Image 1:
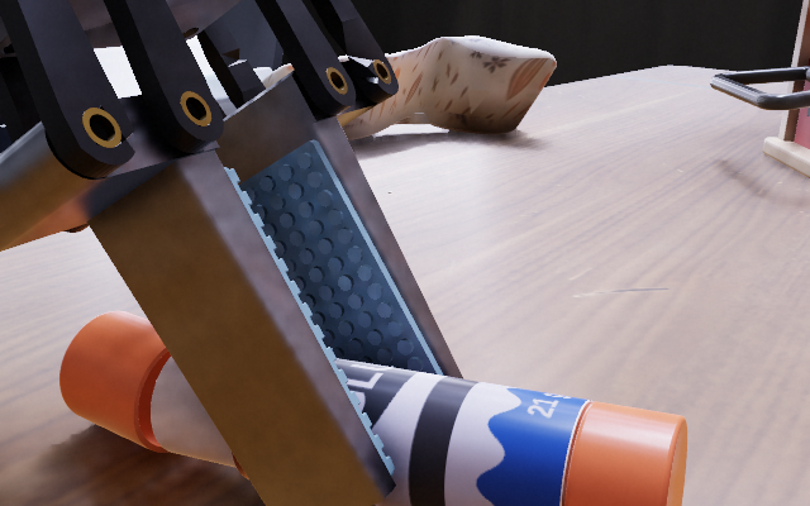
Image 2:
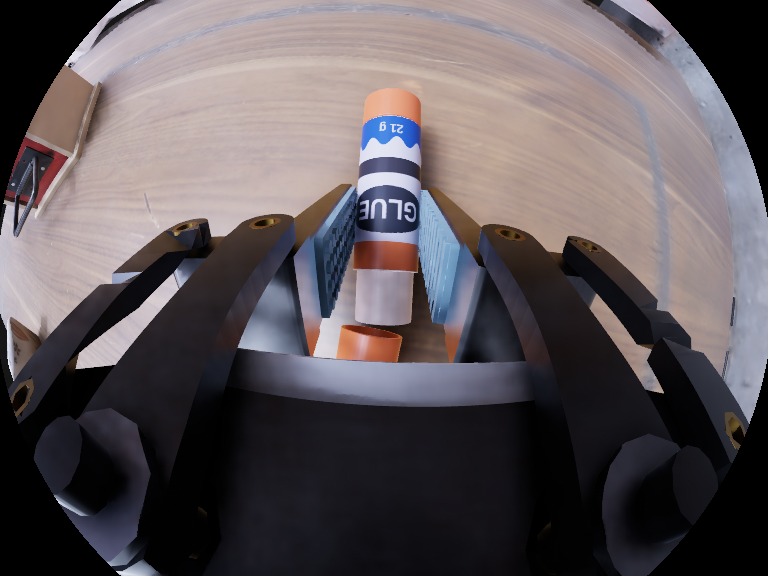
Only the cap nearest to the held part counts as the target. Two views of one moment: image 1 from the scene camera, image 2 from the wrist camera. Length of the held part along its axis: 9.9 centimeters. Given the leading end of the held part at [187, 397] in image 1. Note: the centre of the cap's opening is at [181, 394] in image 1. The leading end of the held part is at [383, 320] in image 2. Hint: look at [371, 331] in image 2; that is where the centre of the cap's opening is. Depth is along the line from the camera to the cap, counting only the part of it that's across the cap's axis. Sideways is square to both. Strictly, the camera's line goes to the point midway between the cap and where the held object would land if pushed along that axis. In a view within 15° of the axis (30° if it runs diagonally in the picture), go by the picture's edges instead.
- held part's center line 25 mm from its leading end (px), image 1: [289, 418]
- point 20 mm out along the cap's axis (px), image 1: [250, 422]
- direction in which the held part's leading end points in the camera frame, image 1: [-0.91, -0.10, 0.41]
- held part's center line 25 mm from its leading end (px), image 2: [385, 258]
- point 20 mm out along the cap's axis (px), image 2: [380, 284]
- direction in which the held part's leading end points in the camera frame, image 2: [-0.05, 1.00, 0.05]
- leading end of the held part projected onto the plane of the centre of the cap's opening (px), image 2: [380, 333]
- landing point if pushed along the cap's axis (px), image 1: [167, 389]

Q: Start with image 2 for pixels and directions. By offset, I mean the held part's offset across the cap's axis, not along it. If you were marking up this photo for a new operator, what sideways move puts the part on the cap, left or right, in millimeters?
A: Left, 4 mm

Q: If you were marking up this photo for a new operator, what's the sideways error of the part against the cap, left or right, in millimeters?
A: Right, 4 mm

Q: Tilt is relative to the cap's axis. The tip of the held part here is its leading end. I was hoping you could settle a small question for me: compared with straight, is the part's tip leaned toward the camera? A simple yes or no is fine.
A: No

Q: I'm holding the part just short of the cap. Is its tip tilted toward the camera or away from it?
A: Away from the camera.

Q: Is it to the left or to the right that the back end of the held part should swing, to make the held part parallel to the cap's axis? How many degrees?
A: 8° right

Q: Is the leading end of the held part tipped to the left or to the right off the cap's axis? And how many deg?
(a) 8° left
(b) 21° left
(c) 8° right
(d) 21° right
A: c

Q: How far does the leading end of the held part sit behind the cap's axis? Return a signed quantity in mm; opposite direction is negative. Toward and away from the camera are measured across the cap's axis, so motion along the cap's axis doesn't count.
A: -3

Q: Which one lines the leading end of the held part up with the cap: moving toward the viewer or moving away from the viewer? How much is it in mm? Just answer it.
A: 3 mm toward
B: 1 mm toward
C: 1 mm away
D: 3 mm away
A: D

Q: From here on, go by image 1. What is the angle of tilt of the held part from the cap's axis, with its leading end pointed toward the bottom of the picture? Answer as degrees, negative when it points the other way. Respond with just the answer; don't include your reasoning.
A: 9
